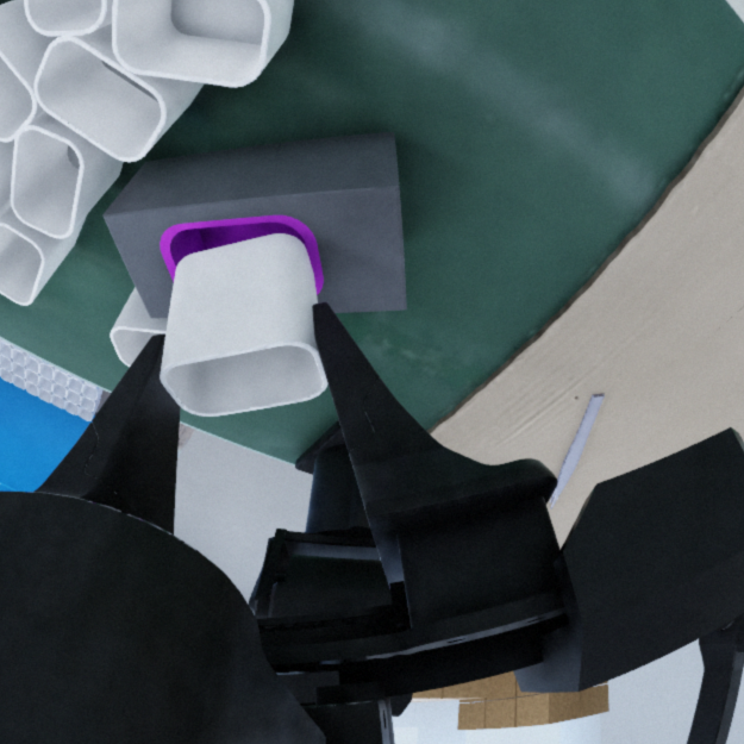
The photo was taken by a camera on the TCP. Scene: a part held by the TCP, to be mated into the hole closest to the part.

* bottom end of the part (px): [245, 274]
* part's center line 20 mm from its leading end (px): [244, 321]
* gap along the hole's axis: 0.5 cm
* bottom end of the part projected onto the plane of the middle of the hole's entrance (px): [248, 264]
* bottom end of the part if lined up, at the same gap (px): [236, 275]

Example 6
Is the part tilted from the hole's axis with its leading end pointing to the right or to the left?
left

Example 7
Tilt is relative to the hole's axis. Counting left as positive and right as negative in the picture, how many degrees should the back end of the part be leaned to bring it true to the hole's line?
12.1°

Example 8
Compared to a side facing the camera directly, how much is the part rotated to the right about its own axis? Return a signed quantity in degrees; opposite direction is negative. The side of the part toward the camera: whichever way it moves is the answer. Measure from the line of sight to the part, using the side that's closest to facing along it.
-18.3

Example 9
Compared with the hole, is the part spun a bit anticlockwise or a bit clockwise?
anticlockwise
